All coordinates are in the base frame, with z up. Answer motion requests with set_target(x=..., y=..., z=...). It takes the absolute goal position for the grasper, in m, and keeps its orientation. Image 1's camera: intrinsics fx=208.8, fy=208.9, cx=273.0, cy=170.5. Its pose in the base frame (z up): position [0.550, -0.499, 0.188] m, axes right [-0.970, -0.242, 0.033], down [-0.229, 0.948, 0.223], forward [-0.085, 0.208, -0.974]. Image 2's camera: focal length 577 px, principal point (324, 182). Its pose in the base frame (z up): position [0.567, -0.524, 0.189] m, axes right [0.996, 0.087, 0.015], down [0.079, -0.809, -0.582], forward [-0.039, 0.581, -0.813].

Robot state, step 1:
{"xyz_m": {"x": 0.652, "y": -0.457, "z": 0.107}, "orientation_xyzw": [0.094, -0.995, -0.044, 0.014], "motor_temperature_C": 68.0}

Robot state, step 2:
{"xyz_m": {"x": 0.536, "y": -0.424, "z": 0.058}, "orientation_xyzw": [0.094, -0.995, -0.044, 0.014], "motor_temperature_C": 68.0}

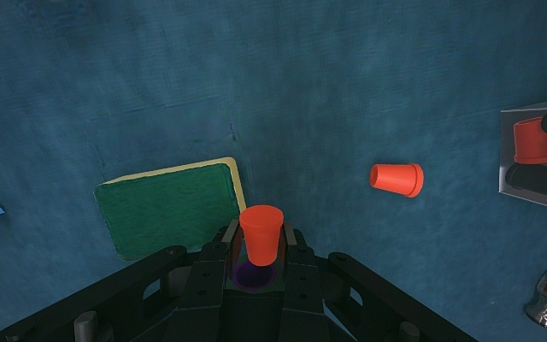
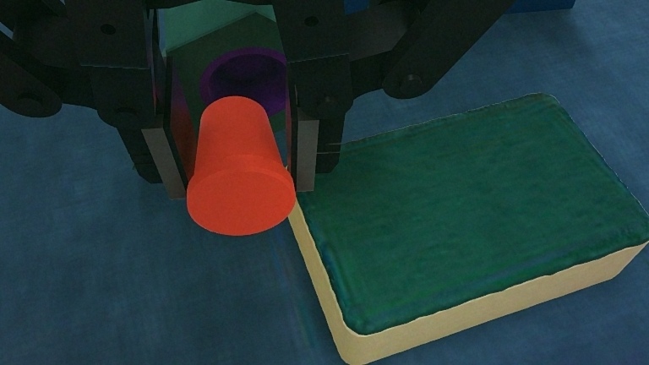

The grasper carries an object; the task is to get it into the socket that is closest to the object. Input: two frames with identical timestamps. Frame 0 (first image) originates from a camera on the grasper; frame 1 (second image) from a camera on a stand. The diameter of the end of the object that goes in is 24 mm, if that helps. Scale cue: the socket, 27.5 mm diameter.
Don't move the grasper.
set_target(x=0.536, y=-0.424, z=0.058)

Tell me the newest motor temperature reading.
68.0 C

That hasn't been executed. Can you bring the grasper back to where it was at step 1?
set_target(x=0.652, y=-0.457, z=0.107)

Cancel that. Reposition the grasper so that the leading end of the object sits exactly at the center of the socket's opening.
set_target(x=0.538, y=-0.408, z=0.056)
